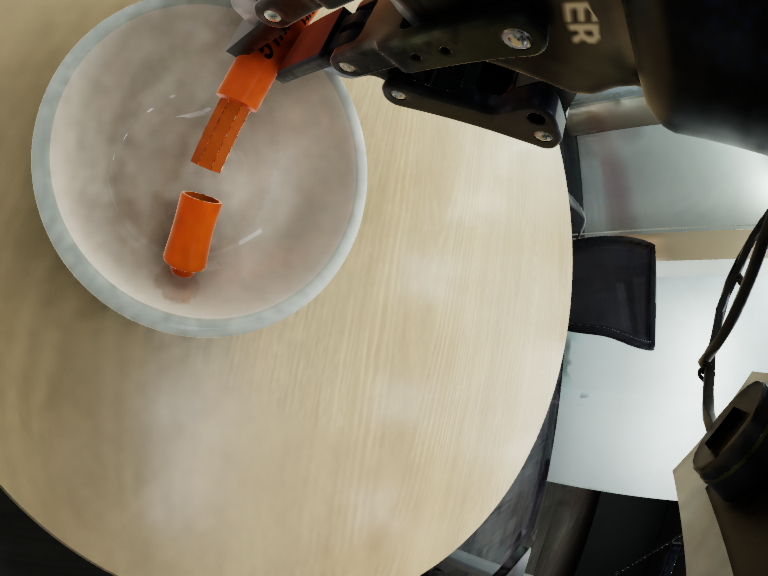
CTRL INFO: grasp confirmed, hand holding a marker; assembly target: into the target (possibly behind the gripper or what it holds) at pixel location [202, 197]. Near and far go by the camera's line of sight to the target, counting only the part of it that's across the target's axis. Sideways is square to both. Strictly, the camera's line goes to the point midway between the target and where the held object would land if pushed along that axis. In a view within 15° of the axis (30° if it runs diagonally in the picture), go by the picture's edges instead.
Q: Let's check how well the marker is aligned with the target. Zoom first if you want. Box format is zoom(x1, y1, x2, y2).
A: zoom(100, 70, 290, 260)
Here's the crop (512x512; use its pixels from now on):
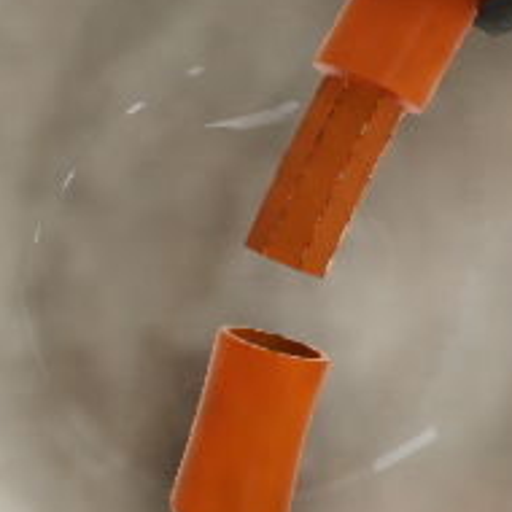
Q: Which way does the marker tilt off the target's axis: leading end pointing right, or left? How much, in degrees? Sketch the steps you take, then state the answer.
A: Leading end at (284, 261)
30 mm back along its center line: (377, 70)
If it were straight, that would be at (361, 63)
The difference has a component of 17.6 px right
At about 6.79 px/mm, that's 17.6 / 6.79 = 2.6 mm
Its rear end leans asin(2.6 / 30) = 5° that way, so its leading end points left
Final answer: Left, 5°
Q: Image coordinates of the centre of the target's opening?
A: (275, 342)
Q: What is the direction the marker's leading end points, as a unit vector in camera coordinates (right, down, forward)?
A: [-0.45, 0.88, 0.16]
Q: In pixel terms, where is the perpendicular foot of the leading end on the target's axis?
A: (300, 265)
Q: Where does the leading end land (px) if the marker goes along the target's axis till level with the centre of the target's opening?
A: (259, 339)
